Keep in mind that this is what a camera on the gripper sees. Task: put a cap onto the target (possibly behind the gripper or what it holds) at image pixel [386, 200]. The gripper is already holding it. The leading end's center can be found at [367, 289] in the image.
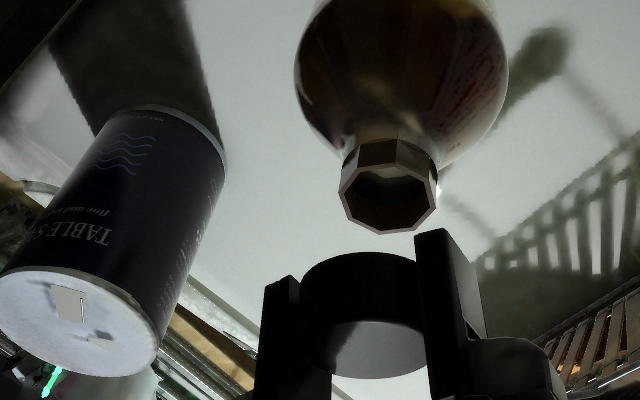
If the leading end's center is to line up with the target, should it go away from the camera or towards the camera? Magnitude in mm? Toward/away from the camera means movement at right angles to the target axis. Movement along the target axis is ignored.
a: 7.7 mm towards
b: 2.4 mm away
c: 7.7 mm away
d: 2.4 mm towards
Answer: d
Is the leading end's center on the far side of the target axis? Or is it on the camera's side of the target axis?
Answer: far side
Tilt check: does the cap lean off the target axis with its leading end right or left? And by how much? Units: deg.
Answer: left, 7 deg
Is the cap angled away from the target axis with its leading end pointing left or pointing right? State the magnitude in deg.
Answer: left, 7 deg
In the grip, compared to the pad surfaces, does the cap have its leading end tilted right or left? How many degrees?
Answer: 0 deg
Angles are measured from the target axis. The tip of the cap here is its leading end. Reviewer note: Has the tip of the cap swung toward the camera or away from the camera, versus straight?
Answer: The tip has swung 9° toward the camera.
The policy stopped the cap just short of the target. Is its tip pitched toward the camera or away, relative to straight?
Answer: Its tip is pitched toward the camera.
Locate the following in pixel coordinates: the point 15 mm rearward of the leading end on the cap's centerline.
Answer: [368, 350]
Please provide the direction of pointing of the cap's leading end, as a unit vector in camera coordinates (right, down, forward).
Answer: [0.03, -0.77, 0.63]
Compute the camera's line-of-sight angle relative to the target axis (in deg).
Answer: 42 deg
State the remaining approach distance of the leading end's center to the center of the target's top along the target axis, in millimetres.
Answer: 28.2 mm
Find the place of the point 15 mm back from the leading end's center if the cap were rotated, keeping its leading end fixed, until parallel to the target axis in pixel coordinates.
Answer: [361, 344]
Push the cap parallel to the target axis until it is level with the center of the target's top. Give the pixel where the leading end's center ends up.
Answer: [376, 206]
